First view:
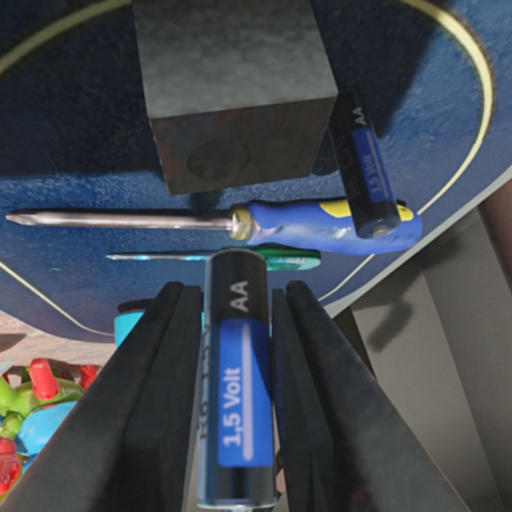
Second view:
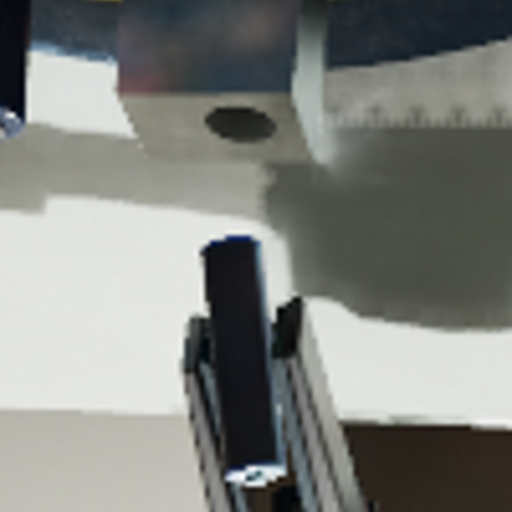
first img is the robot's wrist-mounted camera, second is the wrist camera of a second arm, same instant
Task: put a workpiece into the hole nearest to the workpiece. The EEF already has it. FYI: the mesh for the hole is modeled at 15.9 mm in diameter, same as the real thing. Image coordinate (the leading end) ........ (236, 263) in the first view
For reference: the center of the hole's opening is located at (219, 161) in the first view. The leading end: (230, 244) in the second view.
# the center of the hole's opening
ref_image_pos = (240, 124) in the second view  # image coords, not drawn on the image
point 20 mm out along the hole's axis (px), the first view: (233, 234)
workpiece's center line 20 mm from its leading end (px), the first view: (236, 346)
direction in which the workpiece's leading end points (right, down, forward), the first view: [-0.01, -0.90, 0.43]
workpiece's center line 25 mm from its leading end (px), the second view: (243, 363)
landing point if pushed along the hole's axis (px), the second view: (241, 121)
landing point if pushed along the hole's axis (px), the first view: (217, 165)

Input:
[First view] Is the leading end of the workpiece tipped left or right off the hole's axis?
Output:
right

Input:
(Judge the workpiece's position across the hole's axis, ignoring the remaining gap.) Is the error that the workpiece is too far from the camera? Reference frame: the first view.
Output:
Yes

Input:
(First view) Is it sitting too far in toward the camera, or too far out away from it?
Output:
Too far out away from it

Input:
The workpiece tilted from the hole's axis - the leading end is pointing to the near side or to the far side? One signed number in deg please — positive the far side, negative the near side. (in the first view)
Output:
10

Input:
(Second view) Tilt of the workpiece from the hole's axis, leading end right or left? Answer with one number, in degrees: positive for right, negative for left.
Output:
-12
